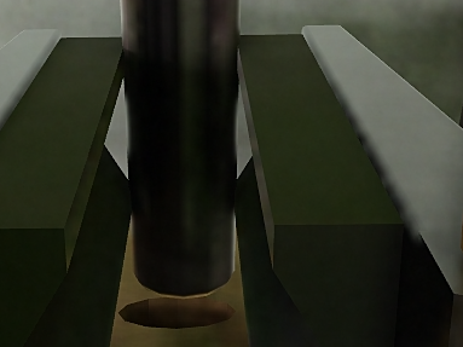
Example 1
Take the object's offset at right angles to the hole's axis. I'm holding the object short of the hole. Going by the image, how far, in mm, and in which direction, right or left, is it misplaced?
0.9 mm, right
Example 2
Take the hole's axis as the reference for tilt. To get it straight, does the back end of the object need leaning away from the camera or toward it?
Away from the camera
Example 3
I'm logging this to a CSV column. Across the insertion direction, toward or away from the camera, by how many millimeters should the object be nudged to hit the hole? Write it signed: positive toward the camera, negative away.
1.7
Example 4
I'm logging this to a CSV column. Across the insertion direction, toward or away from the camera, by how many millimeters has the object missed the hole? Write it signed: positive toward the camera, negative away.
-1.7
